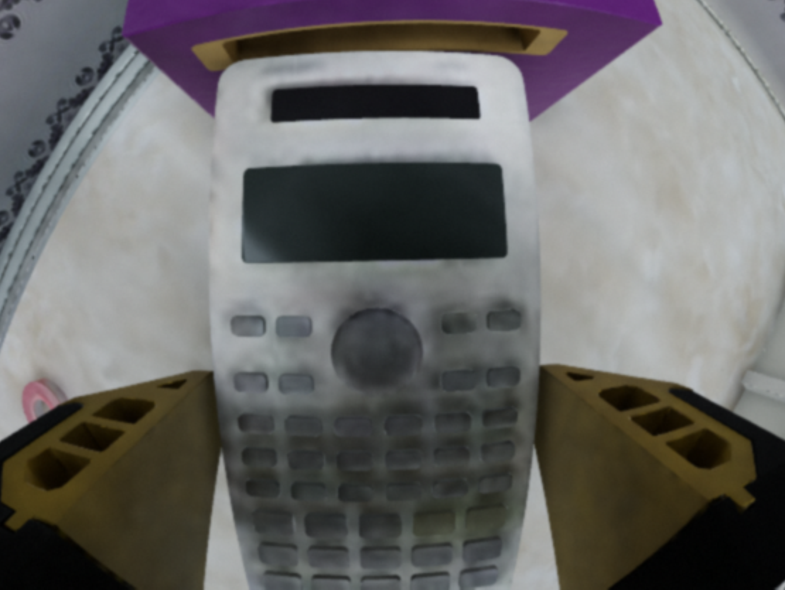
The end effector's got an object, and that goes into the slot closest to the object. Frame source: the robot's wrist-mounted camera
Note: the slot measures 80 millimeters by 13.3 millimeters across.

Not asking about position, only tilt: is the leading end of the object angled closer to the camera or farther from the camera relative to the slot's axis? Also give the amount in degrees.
Farther, 4.8 deg
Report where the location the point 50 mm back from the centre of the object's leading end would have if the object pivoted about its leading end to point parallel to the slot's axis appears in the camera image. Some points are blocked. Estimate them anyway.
(386, 251)
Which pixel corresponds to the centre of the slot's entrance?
(385, 37)
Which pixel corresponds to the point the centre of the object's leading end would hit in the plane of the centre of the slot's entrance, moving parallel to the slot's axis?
(369, 51)
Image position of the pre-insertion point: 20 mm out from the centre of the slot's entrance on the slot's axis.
(393, 109)
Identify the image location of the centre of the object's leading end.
(370, 61)
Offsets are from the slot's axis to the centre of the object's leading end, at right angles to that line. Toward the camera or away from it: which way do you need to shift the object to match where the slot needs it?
Toward
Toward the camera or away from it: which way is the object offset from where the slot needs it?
Away
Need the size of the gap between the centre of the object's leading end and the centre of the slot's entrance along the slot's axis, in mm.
3 mm
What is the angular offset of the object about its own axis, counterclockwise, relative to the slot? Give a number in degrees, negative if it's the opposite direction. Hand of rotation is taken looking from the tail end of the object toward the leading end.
1.5
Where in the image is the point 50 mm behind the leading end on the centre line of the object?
(374, 251)
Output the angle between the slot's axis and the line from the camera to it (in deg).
59.7 deg
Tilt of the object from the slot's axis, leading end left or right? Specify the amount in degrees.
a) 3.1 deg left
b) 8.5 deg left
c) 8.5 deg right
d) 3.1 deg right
d
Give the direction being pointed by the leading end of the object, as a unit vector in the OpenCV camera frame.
[-0.02, -1.00, 0.08]
